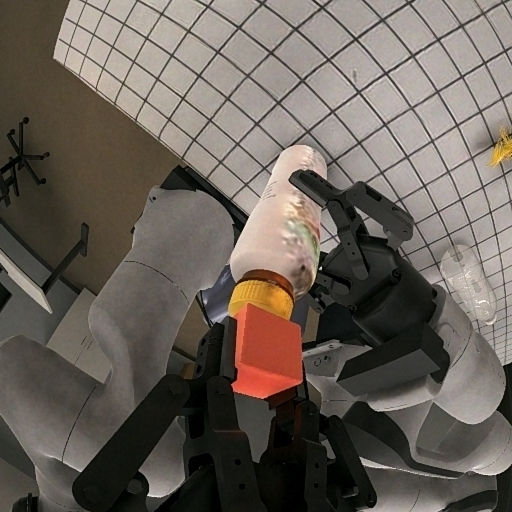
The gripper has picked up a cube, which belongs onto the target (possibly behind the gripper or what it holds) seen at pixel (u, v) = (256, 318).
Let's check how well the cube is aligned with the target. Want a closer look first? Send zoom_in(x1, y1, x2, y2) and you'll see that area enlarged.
zoom_in(180, 270, 330, 420)
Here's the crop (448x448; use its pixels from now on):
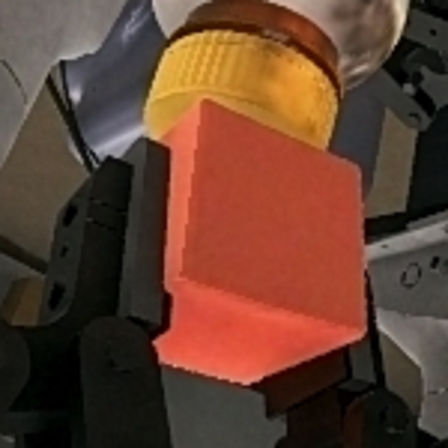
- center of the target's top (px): (229, 146)
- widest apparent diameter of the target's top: 183 px
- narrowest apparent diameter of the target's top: 85 px
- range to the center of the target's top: 15.4 cm
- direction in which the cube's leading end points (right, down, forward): [0.07, -0.64, 0.77]
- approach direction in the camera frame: [0.27, -0.70, 0.67]
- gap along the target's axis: 8.6 mm
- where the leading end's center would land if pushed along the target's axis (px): (244, 137)
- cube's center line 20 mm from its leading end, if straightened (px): (204, 267)
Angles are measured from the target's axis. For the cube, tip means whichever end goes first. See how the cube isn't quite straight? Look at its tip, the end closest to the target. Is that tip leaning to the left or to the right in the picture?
Left
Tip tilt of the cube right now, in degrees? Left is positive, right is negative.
+10°
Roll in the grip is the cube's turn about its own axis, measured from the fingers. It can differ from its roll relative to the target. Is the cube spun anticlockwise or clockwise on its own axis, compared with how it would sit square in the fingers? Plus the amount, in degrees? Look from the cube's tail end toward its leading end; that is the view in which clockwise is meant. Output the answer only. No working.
1° anticlockwise
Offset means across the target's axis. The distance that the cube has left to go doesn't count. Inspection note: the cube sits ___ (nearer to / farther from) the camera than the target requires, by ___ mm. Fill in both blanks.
Nearer to, 5.2 mm
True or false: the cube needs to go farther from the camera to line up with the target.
True
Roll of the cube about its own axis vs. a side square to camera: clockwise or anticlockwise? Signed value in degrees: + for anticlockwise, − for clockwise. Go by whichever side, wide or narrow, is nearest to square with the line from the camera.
-31
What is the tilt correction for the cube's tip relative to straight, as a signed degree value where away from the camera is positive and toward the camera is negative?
-8°
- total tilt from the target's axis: 13°
